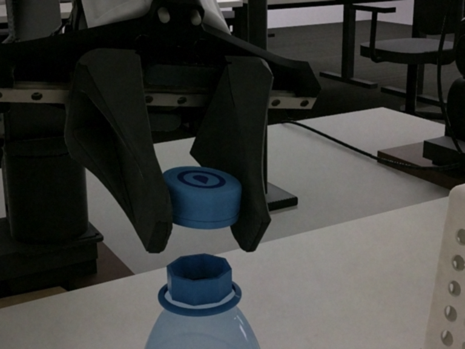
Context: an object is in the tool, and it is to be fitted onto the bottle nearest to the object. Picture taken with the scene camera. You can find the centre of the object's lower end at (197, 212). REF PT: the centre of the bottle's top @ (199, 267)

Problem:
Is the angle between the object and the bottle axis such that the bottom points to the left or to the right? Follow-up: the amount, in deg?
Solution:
Left, 8°

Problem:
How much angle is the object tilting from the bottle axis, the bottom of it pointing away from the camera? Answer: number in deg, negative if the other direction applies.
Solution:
2

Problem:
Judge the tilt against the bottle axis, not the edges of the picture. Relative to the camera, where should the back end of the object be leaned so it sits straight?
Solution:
Away from the camera

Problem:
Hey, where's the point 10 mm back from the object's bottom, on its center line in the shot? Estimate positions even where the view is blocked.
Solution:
(200, 187)

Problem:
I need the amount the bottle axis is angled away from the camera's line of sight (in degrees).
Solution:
64°

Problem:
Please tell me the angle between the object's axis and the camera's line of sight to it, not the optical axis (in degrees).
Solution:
67°

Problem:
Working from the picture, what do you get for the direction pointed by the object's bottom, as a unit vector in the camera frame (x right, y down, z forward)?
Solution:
[-0.13, 0.93, 0.33]

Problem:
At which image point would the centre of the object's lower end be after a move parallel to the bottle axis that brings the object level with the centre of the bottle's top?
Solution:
(199, 266)
